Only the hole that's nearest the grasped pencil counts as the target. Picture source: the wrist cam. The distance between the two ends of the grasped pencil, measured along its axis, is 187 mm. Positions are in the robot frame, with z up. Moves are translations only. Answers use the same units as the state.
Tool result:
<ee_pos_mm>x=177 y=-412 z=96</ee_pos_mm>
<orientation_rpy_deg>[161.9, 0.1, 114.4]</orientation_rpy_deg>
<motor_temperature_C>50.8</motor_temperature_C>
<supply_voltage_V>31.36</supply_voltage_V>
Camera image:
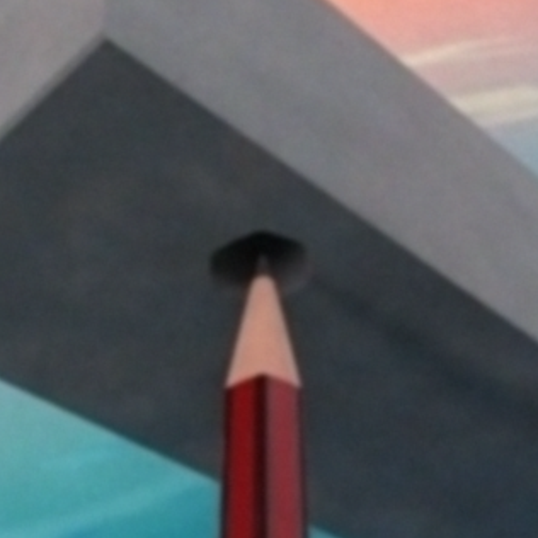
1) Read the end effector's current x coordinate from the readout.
177
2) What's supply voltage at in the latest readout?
31.36 V
